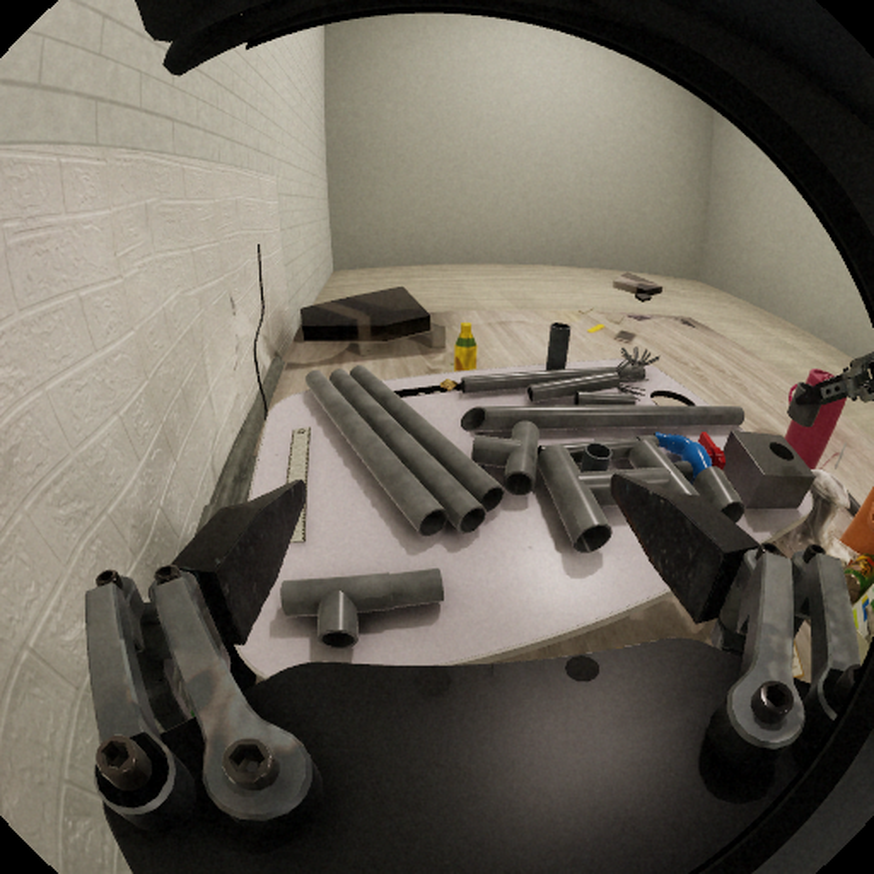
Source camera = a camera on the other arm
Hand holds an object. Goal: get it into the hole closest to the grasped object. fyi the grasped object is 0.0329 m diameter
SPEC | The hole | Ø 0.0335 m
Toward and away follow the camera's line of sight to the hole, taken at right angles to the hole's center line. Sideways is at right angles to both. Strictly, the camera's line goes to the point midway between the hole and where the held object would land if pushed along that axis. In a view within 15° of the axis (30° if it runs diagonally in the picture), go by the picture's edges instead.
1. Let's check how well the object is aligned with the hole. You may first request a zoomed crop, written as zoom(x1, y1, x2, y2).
zoom(694, 360, 874, 540)
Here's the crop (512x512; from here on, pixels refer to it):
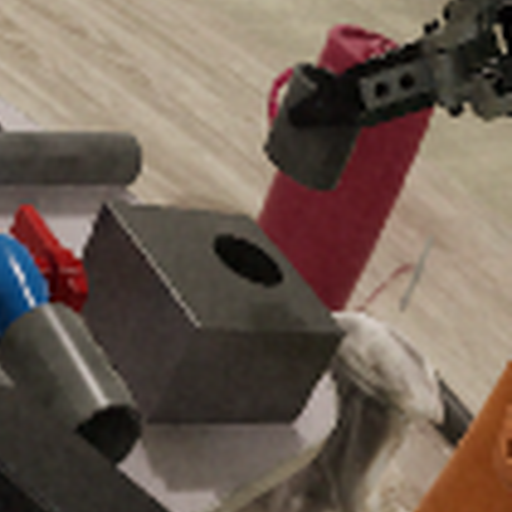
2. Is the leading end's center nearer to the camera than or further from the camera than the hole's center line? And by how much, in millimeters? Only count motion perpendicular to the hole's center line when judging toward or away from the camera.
Unclear from this view: somewhere between 13 mm nearer and 7 mm further. A closer look or another angle would help.
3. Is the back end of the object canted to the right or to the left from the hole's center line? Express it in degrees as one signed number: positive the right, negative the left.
0.8
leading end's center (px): (300, 166)
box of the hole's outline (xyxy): [212, 234, 283, 286]
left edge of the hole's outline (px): (213, 239)
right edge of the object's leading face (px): (336, 187)
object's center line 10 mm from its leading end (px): (310, 142)
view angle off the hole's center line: 67.0°
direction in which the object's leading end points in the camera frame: [0.02, 0.82, 0.57]
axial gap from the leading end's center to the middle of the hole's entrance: 45 mm
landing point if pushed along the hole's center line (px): (254, 271)
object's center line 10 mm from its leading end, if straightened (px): (310, 141)
